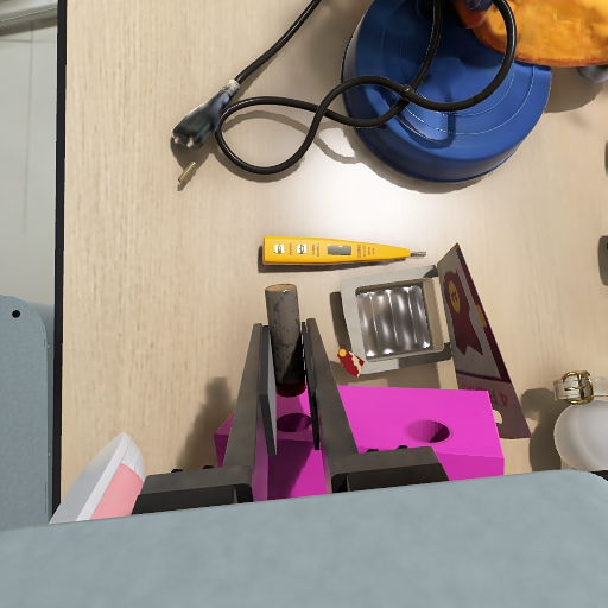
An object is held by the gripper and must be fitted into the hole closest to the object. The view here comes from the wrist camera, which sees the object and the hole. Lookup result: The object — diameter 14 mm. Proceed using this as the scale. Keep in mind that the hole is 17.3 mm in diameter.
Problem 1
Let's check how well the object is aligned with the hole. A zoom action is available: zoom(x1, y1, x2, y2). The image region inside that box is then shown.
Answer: zoom(230, 260, 400, 430)
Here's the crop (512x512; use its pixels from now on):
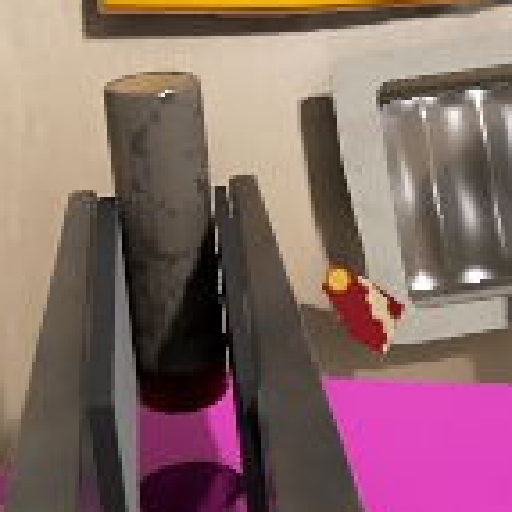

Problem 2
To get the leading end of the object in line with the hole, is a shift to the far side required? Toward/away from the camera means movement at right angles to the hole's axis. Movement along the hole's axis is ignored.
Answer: no

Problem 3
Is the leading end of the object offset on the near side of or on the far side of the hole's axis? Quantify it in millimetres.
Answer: far side, 1.9 mm

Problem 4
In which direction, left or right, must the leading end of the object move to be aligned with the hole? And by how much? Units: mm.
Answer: left, 0.7 mm
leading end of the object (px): (183, 400)
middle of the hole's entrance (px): (189, 489)
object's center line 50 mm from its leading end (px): (151, 83)
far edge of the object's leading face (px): (181, 380)
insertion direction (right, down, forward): [0.10, 0.96, 0.25]
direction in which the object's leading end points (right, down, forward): [0.08, 0.96, 0.27]
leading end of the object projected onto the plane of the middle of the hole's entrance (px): (193, 482)
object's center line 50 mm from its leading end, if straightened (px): (147, 81)
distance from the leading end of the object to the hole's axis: 2.1 mm
